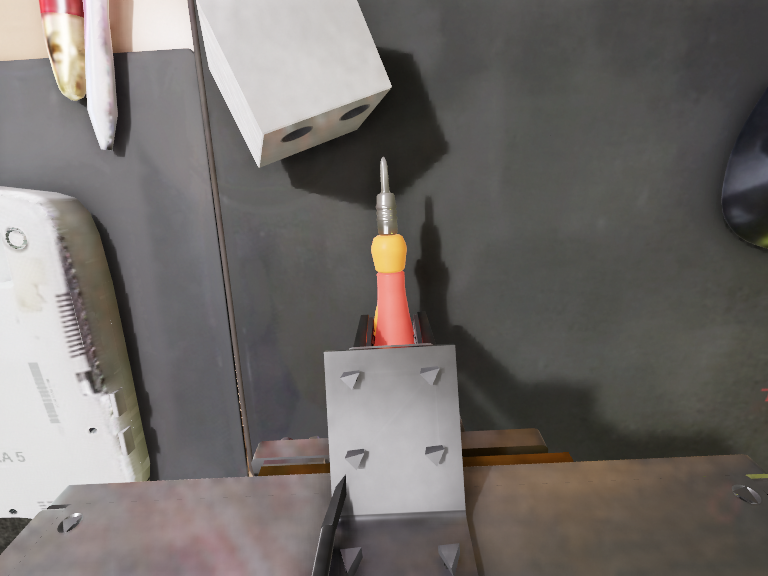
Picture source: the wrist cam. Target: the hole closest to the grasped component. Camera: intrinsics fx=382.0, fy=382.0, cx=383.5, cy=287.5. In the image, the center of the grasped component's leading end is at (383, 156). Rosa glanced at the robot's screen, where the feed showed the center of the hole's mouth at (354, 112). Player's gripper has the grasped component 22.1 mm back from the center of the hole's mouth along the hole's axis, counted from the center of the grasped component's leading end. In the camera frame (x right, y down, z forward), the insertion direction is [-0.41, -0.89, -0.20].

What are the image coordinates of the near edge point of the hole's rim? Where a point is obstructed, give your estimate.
(352, 109)
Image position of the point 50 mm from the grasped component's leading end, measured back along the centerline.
(390, 266)
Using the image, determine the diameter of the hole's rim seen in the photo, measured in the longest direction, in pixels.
32 px
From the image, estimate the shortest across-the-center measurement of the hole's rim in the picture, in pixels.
7 px
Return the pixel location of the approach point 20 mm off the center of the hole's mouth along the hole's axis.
(373, 156)
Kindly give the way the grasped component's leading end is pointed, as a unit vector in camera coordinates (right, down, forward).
[-0.07, -0.98, -0.21]
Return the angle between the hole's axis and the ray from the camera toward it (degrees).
78 deg
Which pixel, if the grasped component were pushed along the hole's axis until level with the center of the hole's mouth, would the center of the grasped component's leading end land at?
(362, 108)
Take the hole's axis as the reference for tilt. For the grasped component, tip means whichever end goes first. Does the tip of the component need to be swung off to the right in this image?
No.
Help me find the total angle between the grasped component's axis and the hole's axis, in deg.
20 deg
